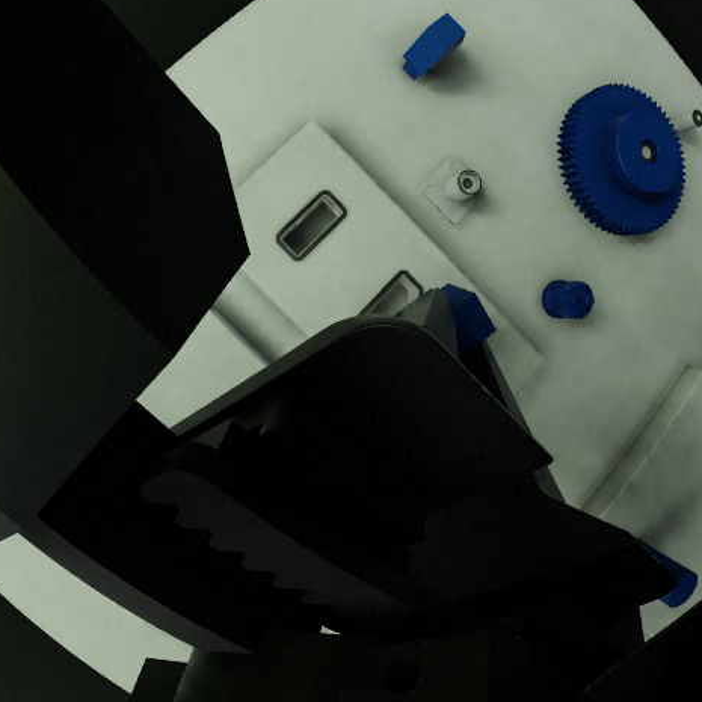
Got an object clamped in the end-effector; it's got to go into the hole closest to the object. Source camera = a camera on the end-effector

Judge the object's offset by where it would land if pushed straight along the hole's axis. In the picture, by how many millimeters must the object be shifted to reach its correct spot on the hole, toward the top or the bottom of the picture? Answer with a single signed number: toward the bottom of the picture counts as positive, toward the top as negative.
-1.3 mm
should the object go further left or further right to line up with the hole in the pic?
further left
